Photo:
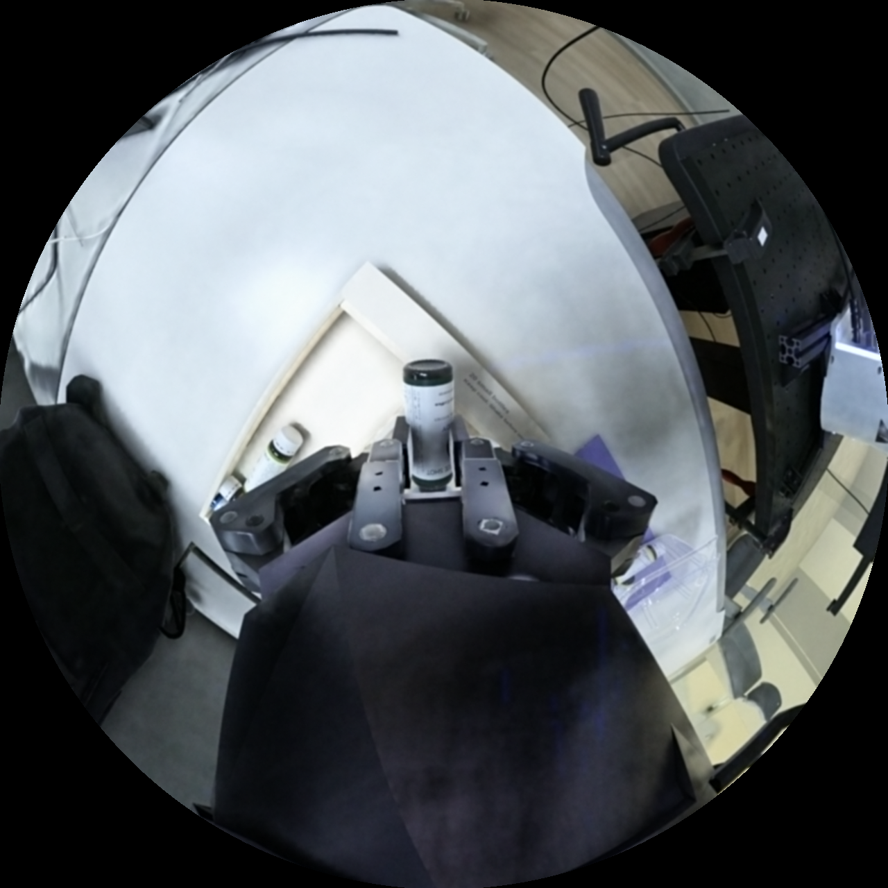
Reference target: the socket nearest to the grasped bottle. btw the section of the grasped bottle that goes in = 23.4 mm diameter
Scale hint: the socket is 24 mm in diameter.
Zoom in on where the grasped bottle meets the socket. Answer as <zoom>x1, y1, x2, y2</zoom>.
<zoom>330, 340, 560, 570</zoom>
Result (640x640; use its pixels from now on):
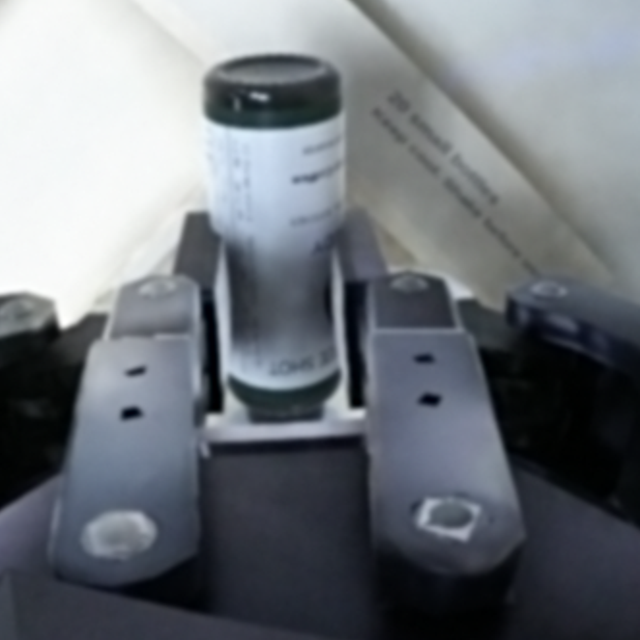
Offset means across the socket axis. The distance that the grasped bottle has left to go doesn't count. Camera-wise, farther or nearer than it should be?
Nearer
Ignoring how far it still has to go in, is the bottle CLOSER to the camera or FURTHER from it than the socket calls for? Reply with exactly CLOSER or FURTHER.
CLOSER
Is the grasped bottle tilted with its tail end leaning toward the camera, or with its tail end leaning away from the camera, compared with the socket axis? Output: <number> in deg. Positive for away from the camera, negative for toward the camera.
-7
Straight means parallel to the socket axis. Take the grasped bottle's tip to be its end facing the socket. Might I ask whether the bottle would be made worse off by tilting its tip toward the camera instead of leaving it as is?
No
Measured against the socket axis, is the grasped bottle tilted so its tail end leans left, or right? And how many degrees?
0°
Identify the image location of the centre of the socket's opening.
(284, 425)
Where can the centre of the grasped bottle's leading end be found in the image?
(285, 409)
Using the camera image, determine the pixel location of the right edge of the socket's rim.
(343, 422)
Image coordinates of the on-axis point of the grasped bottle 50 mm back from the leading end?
(275, 179)
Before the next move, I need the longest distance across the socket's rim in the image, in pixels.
116 px
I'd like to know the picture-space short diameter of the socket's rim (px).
60 px
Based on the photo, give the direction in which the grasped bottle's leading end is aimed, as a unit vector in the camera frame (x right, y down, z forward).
[0.02, 0.87, 0.49]
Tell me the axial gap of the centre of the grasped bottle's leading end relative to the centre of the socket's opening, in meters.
0.005 m
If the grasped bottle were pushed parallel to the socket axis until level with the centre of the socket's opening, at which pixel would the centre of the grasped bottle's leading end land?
(286, 429)
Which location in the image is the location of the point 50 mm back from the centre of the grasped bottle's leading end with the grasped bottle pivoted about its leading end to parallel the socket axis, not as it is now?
(277, 168)
